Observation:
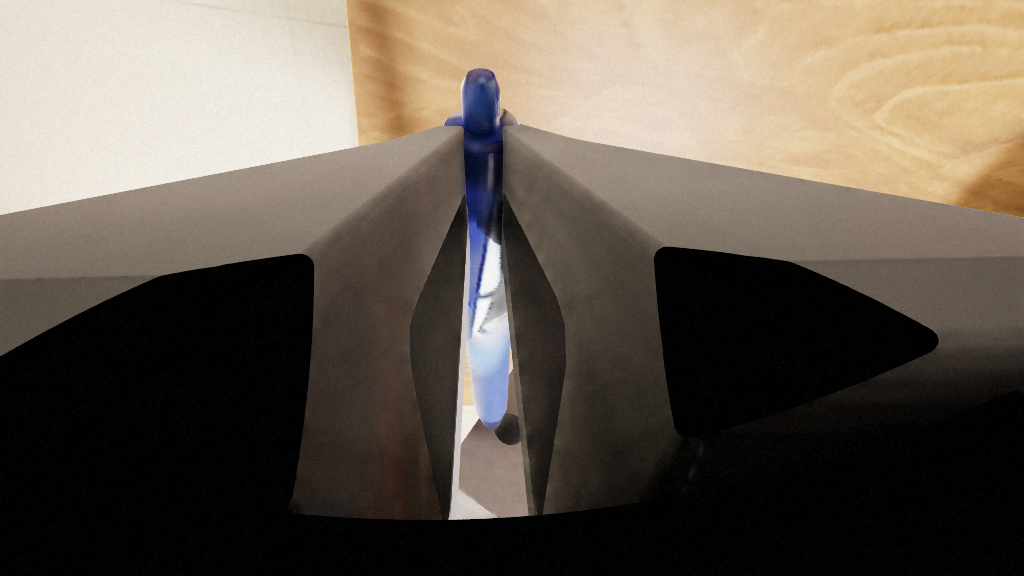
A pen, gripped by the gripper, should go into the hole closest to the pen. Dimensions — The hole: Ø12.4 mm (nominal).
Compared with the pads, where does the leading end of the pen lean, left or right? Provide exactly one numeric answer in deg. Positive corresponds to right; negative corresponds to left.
0
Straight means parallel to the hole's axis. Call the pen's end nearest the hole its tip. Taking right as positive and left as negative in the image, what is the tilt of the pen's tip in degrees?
15°
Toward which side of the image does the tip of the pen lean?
Right
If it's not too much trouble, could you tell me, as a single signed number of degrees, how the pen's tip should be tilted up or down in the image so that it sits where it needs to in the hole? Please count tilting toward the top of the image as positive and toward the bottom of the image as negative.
-2°
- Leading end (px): (491, 426)
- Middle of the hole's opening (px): (509, 428)
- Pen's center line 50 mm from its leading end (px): (489, 367)
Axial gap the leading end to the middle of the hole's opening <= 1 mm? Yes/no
Yes
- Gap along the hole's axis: 0.5 mm
